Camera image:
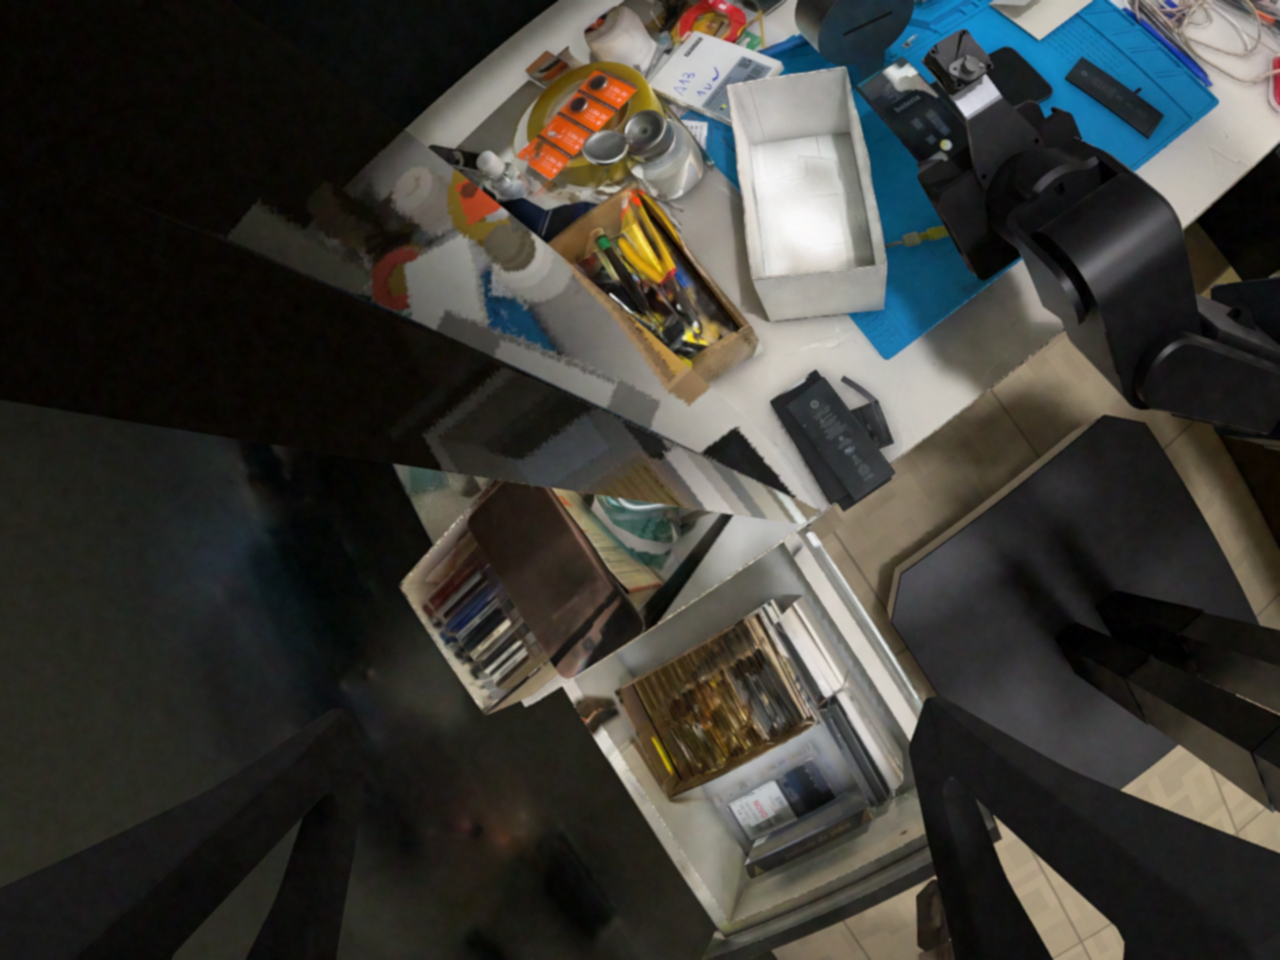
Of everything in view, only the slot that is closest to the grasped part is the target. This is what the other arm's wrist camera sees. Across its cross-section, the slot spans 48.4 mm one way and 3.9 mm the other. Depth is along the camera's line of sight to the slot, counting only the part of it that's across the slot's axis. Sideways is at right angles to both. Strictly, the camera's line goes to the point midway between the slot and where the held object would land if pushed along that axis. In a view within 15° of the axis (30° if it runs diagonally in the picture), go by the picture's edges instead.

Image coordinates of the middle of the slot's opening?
(867,23)
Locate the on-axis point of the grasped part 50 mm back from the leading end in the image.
(918,115)
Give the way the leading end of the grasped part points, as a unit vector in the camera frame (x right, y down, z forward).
[-0.43, -0.87, 0.22]
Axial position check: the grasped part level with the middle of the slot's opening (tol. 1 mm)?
no
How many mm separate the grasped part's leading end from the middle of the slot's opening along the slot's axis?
46 mm
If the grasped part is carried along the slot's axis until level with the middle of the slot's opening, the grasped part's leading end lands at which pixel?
(843,35)
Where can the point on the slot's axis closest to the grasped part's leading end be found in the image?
(902,58)
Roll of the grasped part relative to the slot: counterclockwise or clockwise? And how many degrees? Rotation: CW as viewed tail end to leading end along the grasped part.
counterclockwise, 8.2 degrees
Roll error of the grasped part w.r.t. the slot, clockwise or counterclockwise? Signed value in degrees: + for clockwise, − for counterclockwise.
-8.2
